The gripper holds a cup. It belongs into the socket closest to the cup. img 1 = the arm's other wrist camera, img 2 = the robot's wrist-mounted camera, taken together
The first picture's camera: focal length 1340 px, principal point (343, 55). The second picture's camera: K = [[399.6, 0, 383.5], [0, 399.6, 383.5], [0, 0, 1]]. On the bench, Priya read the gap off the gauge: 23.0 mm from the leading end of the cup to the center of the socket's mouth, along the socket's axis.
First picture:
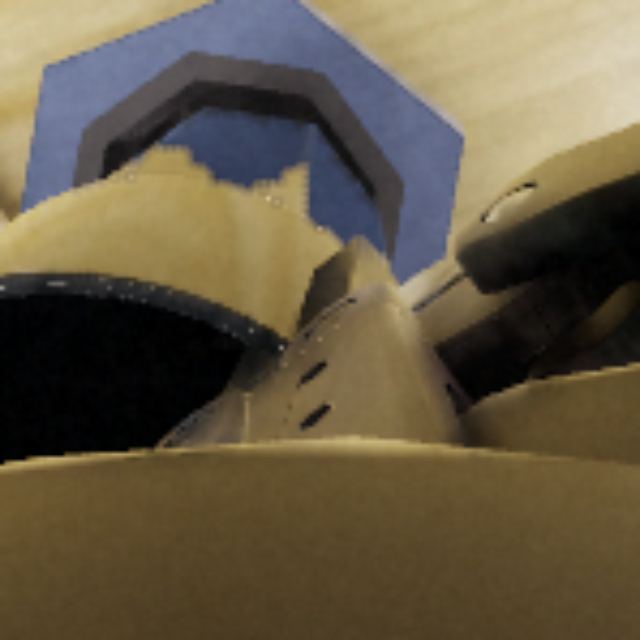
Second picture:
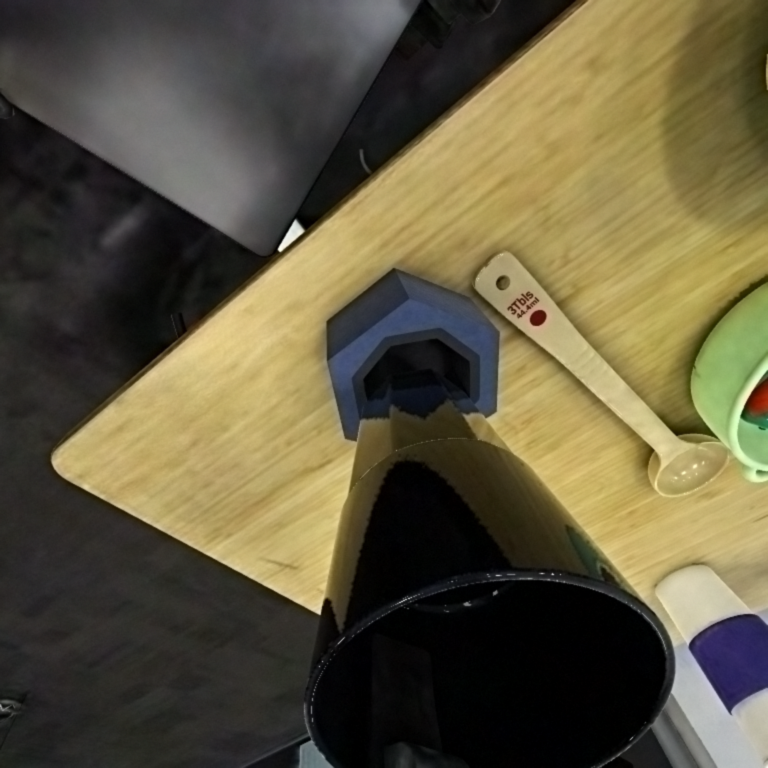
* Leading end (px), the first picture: (242, 238)
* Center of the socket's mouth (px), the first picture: (231, 223)
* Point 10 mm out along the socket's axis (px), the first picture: (223, 229)
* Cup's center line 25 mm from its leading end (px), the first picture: (224, 282)
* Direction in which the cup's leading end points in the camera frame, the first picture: [0.05, -0.17, 0.98]
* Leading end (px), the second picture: (415, 417)
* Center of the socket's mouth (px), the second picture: (418, 389)
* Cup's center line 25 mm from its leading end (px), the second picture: (422, 442)
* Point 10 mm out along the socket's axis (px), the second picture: (421, 399)
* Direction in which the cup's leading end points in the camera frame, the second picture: [-0.05, -0.39, 0.92]
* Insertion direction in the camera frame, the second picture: [-0.13, -0.53, 0.84]
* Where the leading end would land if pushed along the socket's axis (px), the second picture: (407, 392)
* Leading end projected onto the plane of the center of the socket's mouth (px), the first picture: (259, 224)
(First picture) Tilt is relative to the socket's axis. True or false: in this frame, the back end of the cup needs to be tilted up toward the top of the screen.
True
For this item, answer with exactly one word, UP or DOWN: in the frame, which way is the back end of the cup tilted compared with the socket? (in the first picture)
DOWN
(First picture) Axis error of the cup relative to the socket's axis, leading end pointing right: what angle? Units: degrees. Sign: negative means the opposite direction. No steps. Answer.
-2
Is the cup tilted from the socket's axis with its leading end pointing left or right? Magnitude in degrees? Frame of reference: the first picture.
2 degrees left
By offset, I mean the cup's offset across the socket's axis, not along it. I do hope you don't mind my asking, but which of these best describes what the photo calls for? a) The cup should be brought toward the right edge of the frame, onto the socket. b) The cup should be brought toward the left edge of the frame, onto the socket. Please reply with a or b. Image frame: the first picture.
b
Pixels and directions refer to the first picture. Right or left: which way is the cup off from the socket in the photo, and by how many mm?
Right, 6.1 mm
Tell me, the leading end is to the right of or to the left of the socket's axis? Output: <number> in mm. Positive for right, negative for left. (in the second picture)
-6.1
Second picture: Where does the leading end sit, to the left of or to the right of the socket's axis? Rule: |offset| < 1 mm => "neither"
Left
